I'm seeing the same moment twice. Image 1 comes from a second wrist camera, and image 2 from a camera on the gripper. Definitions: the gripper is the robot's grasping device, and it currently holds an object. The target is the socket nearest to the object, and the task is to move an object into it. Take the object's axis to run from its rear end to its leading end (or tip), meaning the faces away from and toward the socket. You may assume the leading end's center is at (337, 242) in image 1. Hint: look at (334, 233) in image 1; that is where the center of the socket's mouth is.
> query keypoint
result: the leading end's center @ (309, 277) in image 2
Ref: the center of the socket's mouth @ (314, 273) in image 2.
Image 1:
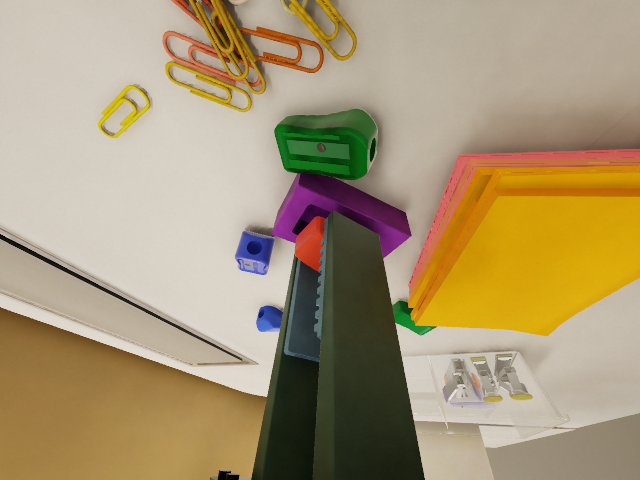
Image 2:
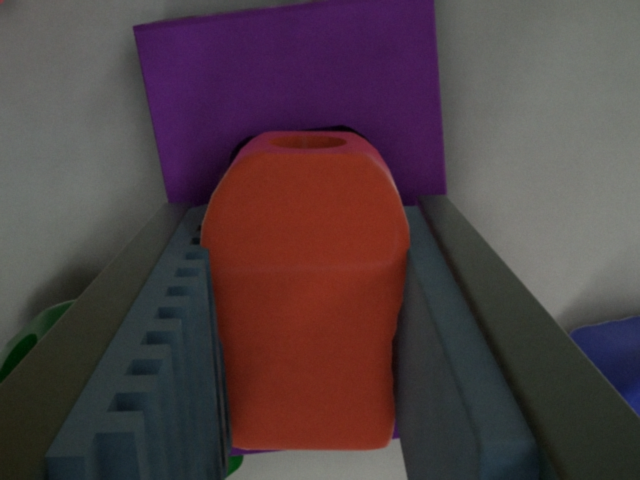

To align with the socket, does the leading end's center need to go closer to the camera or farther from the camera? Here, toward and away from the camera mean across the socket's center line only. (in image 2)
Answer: farther
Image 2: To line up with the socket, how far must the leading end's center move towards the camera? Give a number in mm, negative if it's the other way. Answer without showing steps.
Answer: -1.6
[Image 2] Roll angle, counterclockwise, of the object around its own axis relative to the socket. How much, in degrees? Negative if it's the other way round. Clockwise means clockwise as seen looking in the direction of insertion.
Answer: -7
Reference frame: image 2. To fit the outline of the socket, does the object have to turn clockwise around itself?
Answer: no
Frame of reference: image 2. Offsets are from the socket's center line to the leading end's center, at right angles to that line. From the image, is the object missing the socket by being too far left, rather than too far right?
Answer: Yes
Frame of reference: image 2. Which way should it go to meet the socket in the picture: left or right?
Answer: Right
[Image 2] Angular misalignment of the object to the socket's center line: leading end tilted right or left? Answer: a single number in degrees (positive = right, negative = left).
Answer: +1
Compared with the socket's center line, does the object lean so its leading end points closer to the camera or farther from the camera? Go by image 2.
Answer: farther
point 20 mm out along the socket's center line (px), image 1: (333, 268)
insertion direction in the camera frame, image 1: [0.07, -0.75, 0.66]
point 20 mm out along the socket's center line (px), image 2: (313, 350)
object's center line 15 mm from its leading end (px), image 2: (305, 331)
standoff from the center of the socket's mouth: 5.2 mm
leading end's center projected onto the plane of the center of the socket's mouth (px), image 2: (309, 261)
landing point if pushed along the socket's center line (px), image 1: (338, 233)
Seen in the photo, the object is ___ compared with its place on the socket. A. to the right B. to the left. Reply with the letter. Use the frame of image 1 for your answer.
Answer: A
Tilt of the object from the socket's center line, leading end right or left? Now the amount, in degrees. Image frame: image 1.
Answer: left, 2°
